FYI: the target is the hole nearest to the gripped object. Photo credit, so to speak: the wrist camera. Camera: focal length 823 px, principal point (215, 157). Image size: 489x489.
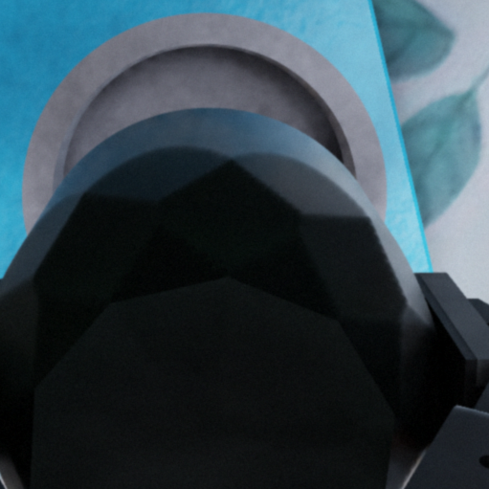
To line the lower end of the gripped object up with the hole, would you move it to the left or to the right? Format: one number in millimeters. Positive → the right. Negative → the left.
-0.4

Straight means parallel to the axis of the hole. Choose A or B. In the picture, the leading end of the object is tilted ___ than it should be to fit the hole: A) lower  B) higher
B

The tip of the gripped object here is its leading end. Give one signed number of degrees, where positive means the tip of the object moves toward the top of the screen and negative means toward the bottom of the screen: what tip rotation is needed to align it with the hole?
-4.9

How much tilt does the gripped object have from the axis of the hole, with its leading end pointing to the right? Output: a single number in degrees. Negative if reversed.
0.8

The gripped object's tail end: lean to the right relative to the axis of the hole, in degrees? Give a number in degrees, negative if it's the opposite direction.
-0.8

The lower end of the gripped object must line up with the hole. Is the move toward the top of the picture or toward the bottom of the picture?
Up

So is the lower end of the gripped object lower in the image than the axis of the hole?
Yes

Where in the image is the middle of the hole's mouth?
(205, 197)

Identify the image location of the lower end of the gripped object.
(209, 286)

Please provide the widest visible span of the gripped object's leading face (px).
359

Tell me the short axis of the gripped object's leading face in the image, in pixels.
341

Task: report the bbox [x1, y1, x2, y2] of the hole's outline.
[52, 43, 357, 345]

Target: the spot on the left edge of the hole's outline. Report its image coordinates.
(52, 198)

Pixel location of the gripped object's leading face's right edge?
(389, 286)

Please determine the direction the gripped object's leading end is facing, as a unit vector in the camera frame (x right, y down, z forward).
[-0.01, -0.18, 0.98]

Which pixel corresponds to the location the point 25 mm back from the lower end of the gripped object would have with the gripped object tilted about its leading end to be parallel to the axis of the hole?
(212, 321)

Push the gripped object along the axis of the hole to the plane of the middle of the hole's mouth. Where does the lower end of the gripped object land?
(207, 251)

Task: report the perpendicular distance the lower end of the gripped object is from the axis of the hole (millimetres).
13.9
